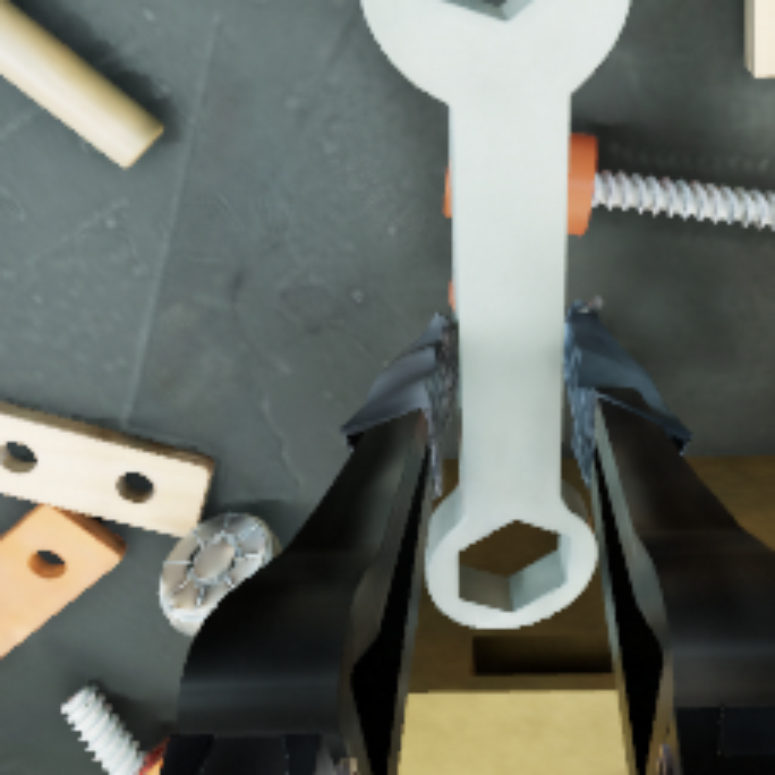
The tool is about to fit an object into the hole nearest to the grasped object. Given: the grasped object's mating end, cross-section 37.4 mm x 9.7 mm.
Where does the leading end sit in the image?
[511, 609]

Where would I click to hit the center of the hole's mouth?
[549, 655]

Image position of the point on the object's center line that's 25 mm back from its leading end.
[510, 528]

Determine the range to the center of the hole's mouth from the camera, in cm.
25.1 cm

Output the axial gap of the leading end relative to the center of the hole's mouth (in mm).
21

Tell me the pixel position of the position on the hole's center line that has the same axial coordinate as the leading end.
[549, 590]

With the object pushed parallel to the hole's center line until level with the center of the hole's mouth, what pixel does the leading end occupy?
[512, 675]

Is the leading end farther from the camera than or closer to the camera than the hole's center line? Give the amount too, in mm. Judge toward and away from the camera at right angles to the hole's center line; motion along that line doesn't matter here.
5 mm closer

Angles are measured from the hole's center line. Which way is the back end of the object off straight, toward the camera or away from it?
Toward the camera, by 3°.

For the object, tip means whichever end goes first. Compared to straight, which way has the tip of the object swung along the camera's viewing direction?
Away from the camera

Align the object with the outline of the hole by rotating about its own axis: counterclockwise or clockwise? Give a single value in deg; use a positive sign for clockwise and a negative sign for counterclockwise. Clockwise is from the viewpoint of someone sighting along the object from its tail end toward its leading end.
10

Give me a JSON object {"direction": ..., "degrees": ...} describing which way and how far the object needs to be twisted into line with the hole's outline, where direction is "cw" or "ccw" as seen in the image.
{"direction": "cw", "degrees": 10}

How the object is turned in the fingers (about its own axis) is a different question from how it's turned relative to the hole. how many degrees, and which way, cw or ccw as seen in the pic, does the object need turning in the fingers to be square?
10° cw

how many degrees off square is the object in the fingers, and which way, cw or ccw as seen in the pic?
10° ccw

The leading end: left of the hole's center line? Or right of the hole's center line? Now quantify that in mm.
9 mm left

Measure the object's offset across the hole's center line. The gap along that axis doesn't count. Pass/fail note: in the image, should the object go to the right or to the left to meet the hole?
To the right

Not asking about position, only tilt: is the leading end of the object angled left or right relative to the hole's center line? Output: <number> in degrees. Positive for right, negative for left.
0
